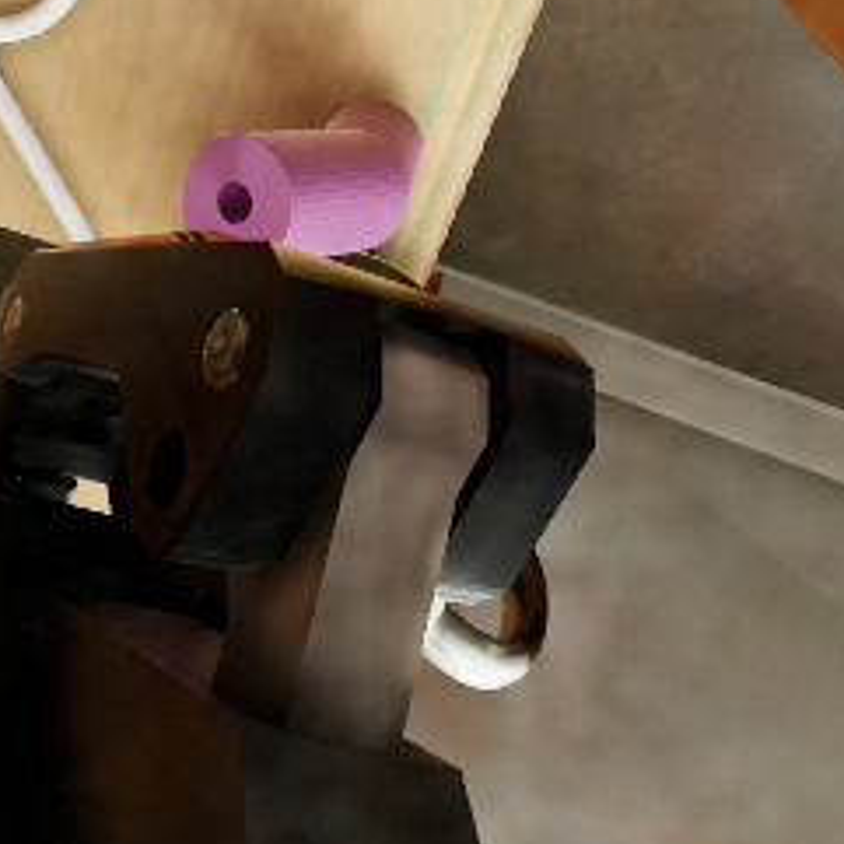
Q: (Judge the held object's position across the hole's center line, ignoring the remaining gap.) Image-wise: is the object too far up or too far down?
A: Too far down
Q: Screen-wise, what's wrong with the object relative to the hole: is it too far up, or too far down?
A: It's too far down on the screen.
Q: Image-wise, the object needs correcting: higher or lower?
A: Higher
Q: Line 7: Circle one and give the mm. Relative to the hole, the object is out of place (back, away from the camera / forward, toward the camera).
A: Forward, toward the camera, 3 mm
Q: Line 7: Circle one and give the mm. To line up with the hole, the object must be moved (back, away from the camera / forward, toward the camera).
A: Back, away from the camera, 3 mm
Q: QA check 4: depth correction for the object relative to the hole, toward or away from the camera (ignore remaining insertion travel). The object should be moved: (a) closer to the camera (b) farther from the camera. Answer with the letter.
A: b
